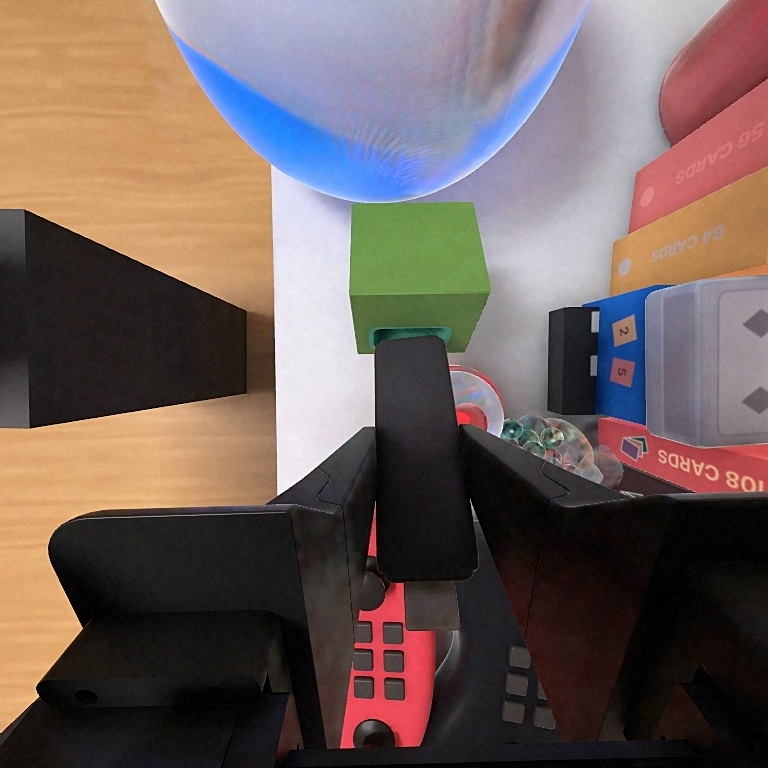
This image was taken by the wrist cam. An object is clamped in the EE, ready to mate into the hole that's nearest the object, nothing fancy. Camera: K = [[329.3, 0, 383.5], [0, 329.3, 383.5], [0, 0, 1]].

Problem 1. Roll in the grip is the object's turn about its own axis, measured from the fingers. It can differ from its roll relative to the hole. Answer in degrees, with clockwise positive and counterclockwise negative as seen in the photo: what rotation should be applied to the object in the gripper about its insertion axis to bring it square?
+7°
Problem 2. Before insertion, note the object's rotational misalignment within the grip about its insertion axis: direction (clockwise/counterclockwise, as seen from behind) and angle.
Counterclockwise, 7°
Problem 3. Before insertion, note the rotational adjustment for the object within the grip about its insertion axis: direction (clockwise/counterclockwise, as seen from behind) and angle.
Clockwise, 7°
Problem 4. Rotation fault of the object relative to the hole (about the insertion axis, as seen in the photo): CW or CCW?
CCW
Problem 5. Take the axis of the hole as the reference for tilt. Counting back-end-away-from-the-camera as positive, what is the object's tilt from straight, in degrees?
-7 degrees
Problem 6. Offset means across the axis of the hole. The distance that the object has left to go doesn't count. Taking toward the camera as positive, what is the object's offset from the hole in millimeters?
9.4 mm
